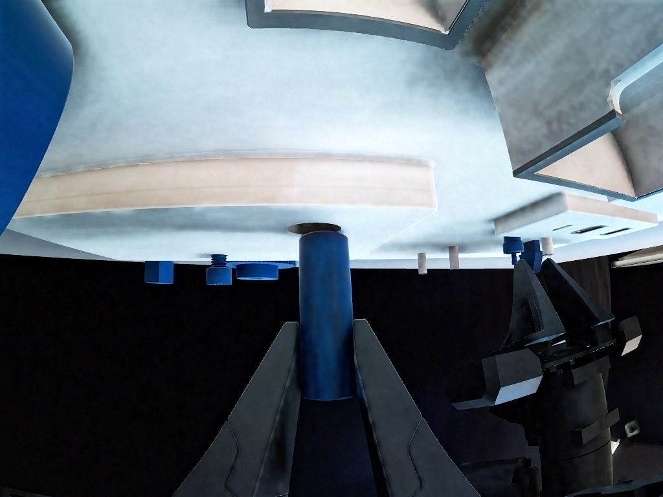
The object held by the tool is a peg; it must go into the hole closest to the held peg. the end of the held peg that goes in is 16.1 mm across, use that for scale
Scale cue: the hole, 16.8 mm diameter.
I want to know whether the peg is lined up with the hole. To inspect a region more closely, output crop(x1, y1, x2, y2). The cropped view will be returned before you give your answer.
crop(220, 160, 480, 420)
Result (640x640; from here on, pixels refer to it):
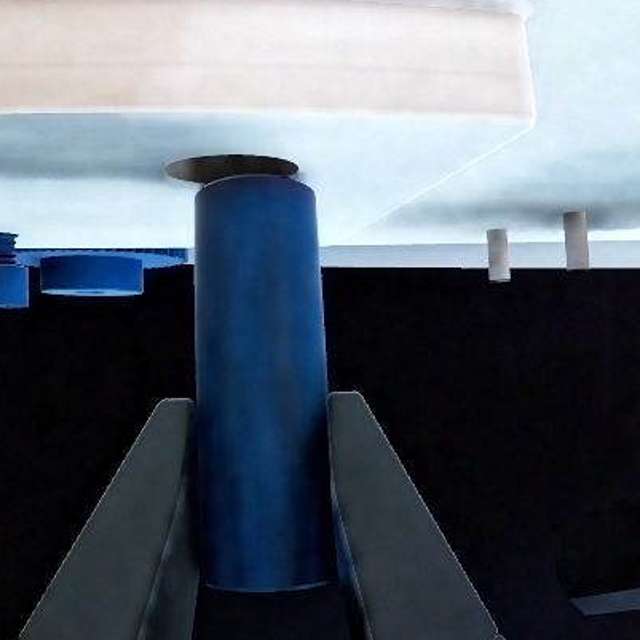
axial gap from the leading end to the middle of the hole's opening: 2 mm
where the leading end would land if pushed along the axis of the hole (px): [254, 179]
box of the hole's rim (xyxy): [164, 155, 297, 184]
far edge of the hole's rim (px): [232, 184]
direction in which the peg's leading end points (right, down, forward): [-0.04, -0.94, 0.34]
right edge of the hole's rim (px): [298, 170]

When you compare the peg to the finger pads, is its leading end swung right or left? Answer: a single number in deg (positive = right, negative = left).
0

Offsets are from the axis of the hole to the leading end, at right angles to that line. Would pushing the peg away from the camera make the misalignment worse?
Yes
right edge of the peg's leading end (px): [315, 195]
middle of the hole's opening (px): [231, 171]

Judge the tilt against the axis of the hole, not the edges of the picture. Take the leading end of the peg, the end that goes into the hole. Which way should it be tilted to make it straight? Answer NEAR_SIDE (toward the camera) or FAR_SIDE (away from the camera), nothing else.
NEAR_SIDE

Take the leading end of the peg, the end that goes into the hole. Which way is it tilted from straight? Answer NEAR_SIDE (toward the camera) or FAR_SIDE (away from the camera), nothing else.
FAR_SIDE
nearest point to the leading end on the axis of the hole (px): [231, 189]

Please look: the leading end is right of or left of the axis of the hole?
right
